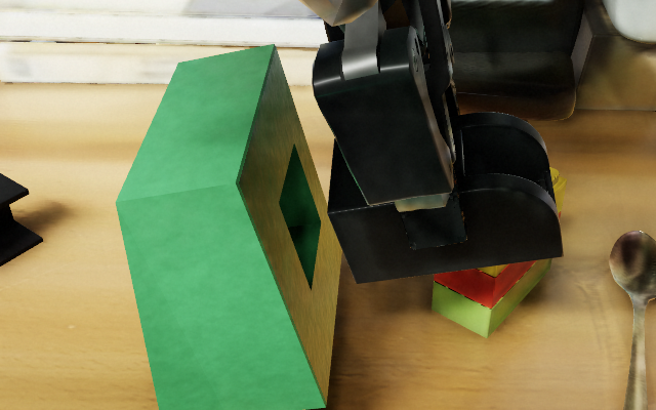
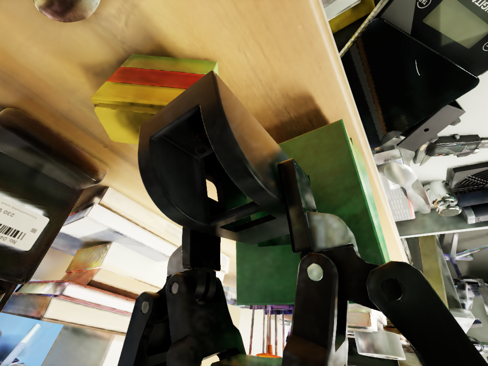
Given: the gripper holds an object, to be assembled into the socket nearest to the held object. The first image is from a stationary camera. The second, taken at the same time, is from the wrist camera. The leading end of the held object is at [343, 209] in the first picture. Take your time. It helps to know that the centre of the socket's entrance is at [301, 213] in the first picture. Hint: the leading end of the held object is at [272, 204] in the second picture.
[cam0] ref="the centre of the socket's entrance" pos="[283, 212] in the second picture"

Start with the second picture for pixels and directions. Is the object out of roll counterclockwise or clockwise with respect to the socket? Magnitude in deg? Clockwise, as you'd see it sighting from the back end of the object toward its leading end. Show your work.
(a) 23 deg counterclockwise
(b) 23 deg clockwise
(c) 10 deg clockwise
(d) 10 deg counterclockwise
Across its leading end, its midline runs from [244, 216] to [304, 190]
Matched to the socket, that would run from [244, 211] to [305, 196]
So it's rolled about 10° counterclockwise
So: d
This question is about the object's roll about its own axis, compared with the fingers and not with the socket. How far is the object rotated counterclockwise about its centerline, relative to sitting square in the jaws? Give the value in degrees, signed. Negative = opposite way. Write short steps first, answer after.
Across its leading end, its midline runs from [244, 216] to [304, 190]
Square in the fingers, that would run from [244, 212] to [305, 195]
So it's rolled about 9° counterclockwise
So: +9
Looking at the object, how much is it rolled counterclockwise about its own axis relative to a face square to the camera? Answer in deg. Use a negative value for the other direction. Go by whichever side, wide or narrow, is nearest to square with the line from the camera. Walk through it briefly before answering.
Across its leading end, its midline runs from [244, 216] to [304, 190]
Square to the camera, that would run from [253, 232] to [291, 176]
So it's rolled about 36° clockwise
So: -36
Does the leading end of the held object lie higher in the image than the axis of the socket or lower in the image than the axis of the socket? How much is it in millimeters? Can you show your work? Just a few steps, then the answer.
Leading end at [272, 204], socket at [283, 212]
Gap along the axis ≈ 17.7 mm
Pushed straight in, it lands at [284, 212]
Its miss has a component of 0.3 px up in the image
Scale that way ≈ 1.37 px/mm
Offset = 0.3 / 1.37 = 0.2 mm
So: higher, 0.2 mm
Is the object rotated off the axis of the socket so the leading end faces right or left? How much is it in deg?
left, 1 deg
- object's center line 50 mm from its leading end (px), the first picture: [468, 192]
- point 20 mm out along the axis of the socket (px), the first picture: [349, 206]
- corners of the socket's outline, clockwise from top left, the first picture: [292, 137], [321, 222], [311, 292], [278, 204]
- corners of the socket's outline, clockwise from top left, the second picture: [254, 190], [308, 173], [321, 241], [258, 250]
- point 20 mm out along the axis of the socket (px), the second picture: [270, 204]
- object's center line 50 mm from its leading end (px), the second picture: [225, 172]
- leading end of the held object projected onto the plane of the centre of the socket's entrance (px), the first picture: [301, 215]
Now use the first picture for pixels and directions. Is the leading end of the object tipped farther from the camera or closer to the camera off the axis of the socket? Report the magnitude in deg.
farther, 1 deg
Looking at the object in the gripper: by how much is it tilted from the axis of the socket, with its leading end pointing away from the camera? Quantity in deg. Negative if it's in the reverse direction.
+1
